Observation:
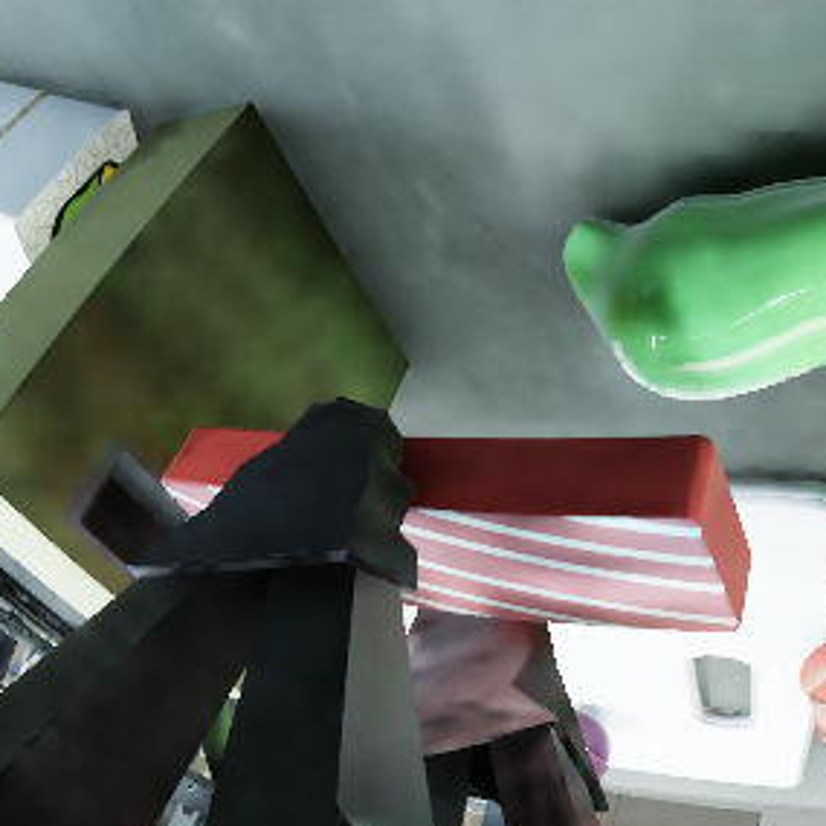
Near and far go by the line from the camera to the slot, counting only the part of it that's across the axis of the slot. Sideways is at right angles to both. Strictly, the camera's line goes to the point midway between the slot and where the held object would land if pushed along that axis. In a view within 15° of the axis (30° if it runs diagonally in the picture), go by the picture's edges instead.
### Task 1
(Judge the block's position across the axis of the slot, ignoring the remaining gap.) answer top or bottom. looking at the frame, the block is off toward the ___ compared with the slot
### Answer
top
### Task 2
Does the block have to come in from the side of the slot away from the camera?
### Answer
Yes
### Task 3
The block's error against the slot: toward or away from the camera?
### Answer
Away
